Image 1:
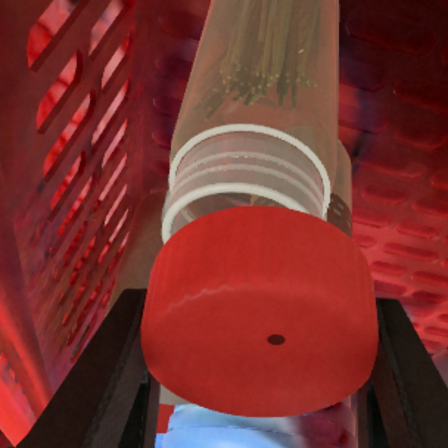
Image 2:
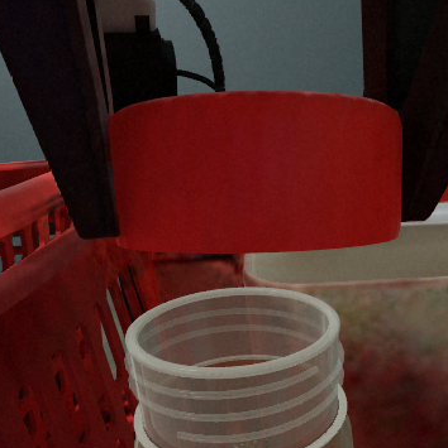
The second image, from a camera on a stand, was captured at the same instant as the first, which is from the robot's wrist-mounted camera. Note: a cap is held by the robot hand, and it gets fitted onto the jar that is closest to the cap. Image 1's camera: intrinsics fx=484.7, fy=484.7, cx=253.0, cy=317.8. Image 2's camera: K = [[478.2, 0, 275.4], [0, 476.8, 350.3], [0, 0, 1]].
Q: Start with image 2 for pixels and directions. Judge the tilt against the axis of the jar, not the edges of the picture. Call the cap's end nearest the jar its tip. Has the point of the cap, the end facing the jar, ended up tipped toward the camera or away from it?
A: Toward the camera

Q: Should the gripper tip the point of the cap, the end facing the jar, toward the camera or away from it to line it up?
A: Away from it

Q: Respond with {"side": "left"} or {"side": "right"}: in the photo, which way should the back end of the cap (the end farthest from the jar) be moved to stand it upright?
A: {"side": "left"}

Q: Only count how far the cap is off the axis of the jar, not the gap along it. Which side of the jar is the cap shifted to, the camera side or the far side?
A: The far side, 2.7 mm.

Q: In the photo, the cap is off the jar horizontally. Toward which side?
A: The right side
